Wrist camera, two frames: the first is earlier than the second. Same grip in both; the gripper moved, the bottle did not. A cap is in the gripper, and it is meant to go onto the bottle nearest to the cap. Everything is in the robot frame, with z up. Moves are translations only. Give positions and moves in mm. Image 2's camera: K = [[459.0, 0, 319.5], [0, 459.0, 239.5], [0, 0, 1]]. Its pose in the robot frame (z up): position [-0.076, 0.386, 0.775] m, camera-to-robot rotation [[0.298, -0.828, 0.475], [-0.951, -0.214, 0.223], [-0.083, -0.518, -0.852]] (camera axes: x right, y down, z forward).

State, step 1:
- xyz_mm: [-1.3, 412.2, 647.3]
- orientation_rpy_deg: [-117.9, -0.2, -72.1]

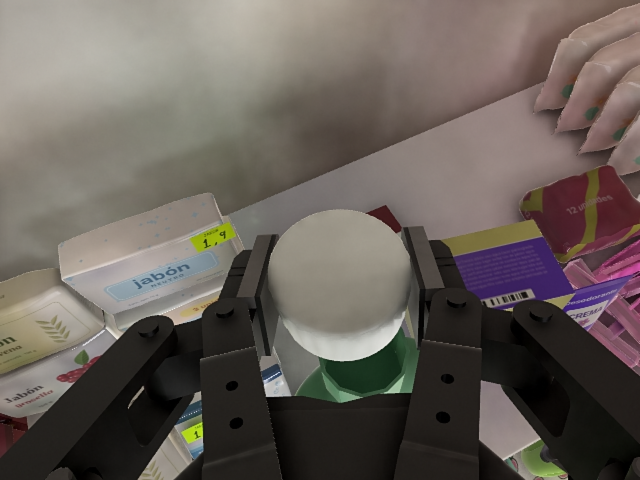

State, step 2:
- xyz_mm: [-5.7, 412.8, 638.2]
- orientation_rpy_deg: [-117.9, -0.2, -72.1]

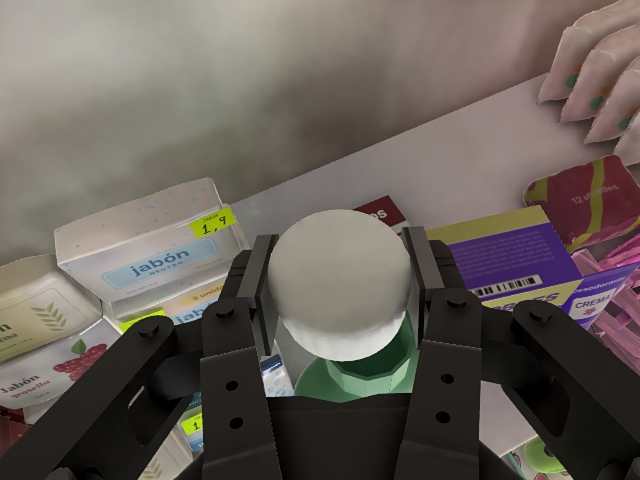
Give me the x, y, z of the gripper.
[-5.7, 412.8, 638.2]

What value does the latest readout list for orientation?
[-117.9, -0.2, -72.1]

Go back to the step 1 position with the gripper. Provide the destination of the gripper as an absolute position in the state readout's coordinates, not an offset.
[-1.3, 412.2, 647.3]
